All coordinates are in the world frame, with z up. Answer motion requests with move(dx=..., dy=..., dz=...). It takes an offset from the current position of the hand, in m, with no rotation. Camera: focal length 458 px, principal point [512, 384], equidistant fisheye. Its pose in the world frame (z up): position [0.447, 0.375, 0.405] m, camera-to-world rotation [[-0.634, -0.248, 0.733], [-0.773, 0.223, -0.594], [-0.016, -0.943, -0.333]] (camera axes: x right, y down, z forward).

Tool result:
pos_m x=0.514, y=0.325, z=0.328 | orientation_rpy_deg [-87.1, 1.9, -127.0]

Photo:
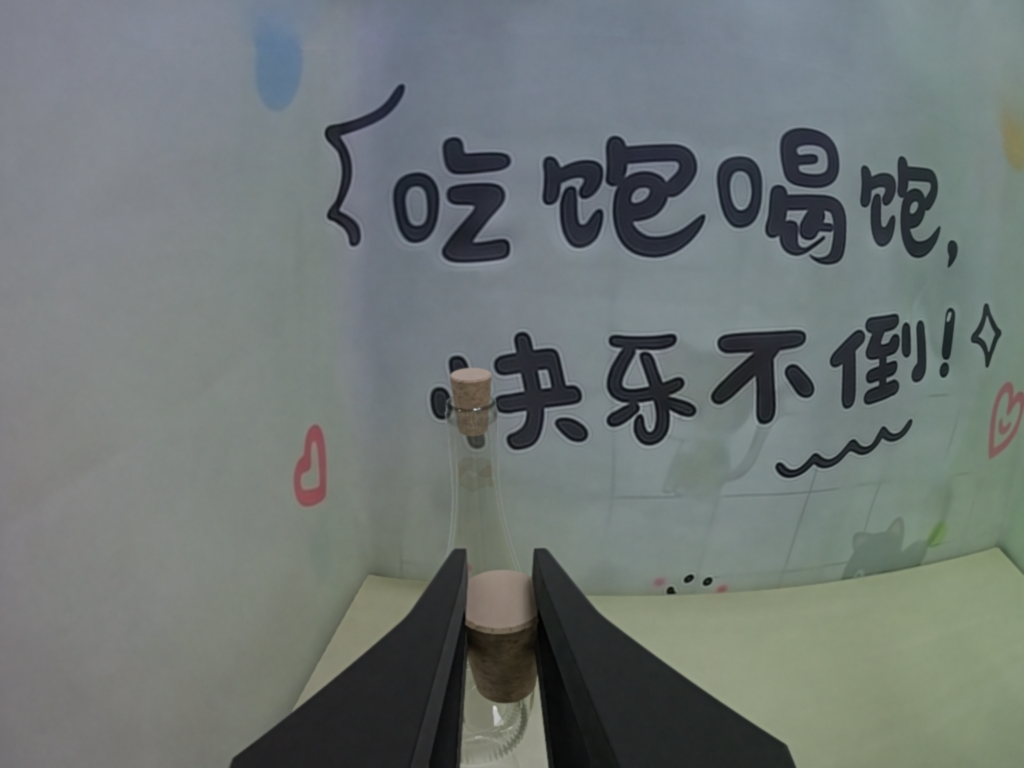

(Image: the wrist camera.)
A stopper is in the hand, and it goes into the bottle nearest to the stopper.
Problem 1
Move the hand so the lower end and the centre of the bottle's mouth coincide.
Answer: move(dx=0.002, dy=0.011, dz=-0.001)
